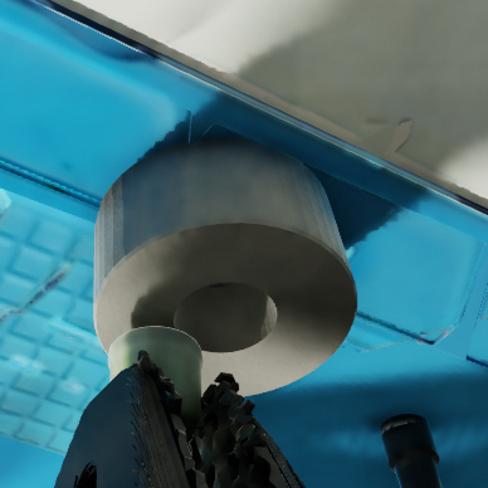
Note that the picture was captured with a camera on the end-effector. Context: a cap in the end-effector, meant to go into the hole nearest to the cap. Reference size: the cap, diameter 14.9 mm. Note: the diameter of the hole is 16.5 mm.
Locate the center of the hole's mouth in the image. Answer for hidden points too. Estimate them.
[225, 318]
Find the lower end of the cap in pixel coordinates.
[155, 355]
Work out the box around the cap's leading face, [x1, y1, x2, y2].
[108, 325, 202, 383]
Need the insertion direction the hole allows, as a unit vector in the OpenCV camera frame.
[-0.01, -0.60, 0.80]
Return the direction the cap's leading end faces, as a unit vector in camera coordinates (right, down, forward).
[0.03, -0.64, 0.77]
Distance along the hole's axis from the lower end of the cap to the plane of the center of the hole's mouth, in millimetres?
4.6 mm
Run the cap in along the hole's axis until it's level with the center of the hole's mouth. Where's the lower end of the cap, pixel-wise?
[153, 332]
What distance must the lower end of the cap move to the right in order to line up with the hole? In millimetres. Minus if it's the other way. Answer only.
11.5
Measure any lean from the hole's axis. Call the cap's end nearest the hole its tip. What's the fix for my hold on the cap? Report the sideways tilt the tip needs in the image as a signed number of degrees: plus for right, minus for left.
-3°
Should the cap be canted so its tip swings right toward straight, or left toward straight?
Left
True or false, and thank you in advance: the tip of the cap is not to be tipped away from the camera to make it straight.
False
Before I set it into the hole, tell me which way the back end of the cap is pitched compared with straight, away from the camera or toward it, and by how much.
Away from the camera by 3°
